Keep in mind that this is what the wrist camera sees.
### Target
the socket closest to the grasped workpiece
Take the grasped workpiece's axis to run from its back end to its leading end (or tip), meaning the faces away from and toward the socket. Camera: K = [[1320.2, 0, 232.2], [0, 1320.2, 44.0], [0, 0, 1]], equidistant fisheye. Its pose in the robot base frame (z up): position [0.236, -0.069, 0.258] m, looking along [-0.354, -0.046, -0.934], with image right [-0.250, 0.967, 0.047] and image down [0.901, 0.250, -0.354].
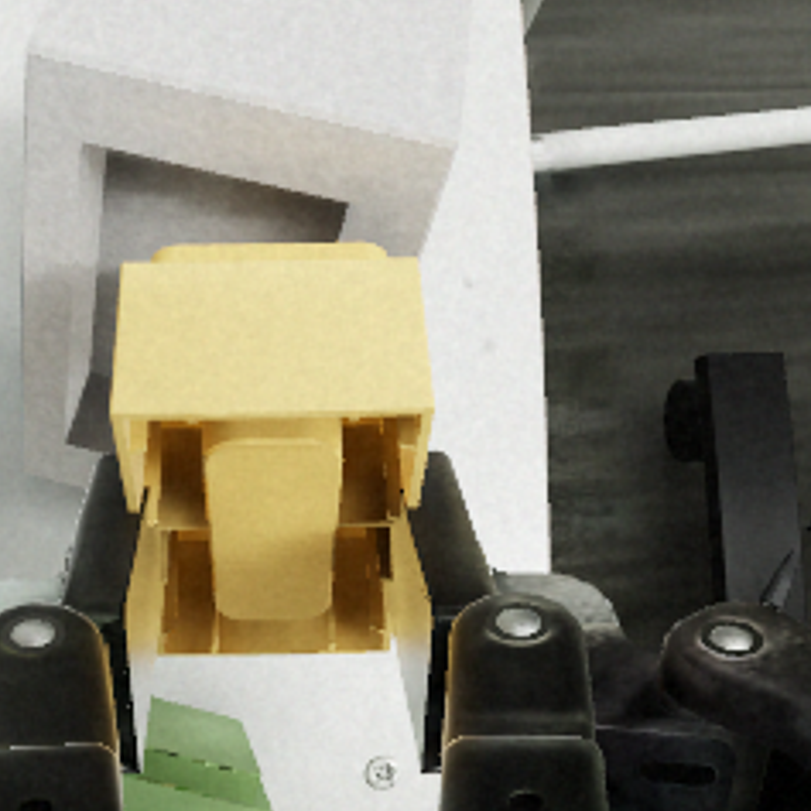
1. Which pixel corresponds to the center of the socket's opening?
(189, 342)
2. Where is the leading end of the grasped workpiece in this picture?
(270, 388)
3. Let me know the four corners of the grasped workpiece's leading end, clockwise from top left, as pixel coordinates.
(148, 242), (389, 238), (363, 496), (178, 499)
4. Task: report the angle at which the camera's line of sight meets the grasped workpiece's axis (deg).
57
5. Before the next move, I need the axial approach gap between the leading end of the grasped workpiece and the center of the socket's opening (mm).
6.2
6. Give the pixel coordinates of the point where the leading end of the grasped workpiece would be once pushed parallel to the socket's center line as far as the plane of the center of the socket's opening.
(278, 351)
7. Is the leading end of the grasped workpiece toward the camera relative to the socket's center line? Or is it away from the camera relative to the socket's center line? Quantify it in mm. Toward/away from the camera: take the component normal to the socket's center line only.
2.9 mm toward
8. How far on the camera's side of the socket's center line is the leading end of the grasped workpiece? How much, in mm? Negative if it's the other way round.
2.9
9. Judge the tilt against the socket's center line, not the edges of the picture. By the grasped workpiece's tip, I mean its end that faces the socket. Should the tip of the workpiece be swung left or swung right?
It should be swung right.
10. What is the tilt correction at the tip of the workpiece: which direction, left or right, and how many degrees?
Right, 11°
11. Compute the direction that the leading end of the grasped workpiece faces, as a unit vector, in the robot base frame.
[-0.86, -0.20, -0.46]
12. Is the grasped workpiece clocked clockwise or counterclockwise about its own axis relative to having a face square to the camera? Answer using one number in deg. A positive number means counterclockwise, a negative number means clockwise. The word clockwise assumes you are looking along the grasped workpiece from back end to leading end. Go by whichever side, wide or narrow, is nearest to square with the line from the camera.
0
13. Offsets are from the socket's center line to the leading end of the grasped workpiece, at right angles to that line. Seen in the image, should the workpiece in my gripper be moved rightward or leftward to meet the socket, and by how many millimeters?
Leftward, 11.6 mm
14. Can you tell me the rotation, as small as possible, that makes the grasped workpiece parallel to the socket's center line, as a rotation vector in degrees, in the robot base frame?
[6, -1, -10]
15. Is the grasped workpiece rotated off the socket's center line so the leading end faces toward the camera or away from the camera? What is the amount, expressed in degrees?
2° toward
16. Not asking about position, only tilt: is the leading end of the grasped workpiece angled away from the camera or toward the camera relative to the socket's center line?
Toward
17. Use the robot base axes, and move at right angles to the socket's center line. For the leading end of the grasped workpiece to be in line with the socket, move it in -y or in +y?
-y
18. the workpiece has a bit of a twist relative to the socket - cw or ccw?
ccw
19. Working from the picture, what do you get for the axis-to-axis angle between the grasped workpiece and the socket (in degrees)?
11
